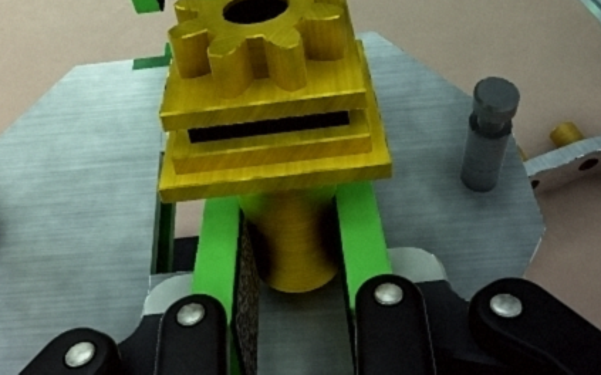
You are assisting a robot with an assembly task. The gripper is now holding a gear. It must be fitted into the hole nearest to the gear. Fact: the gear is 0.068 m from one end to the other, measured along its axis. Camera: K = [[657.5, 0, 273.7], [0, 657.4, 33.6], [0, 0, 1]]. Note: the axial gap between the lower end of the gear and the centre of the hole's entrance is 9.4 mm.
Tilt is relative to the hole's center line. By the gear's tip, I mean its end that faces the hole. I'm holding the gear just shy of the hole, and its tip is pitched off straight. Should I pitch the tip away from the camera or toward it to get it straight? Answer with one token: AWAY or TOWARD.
AWAY
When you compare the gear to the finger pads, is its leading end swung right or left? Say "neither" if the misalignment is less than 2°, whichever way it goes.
neither
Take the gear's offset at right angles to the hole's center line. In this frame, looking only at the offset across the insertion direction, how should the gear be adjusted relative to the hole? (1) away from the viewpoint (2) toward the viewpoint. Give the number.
1
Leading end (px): (298, 254)
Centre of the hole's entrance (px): (221, 202)
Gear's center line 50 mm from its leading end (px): (268, 84)
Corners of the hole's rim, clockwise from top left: (160, 151), (284, 138), (292, 260), (150, 274)
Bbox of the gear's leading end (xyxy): [253, 219, 344, 293]
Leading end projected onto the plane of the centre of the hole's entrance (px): (301, 270)
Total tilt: 17°
